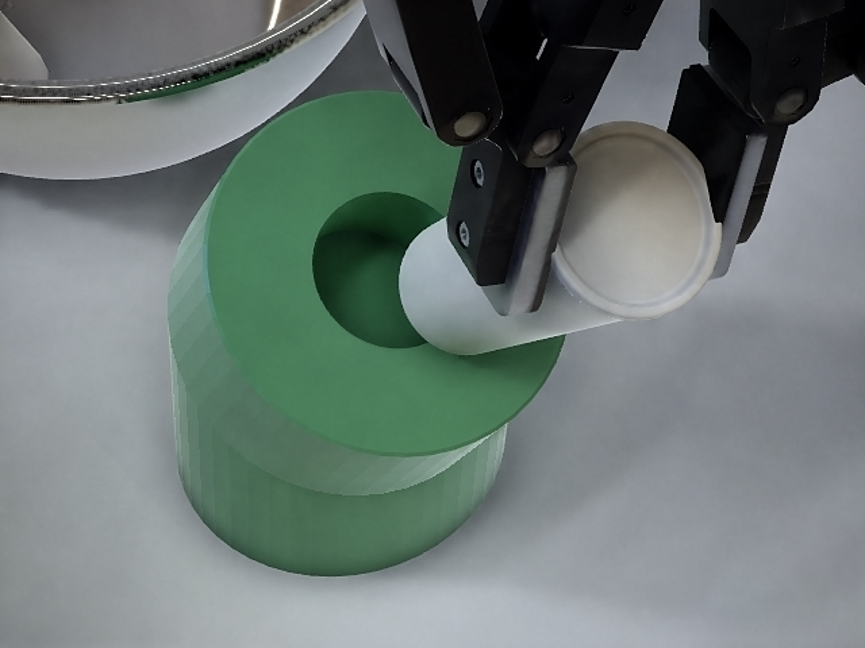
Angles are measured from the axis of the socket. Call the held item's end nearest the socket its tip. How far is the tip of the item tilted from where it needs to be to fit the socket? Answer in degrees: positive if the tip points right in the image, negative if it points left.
-6°

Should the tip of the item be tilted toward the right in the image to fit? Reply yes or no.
yes

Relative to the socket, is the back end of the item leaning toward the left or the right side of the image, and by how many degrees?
Toward the right side, 6 degrees

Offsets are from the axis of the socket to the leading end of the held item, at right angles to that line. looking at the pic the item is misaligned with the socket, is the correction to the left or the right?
to the left

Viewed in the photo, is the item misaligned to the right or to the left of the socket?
Right

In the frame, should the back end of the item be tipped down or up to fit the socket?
up

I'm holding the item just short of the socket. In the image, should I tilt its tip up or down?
Down

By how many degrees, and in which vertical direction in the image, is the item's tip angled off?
7° up

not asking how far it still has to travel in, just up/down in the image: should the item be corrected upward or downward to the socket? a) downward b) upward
b

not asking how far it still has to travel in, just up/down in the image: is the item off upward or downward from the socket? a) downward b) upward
a

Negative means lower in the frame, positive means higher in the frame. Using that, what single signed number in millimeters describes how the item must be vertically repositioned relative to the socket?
+3.6 mm
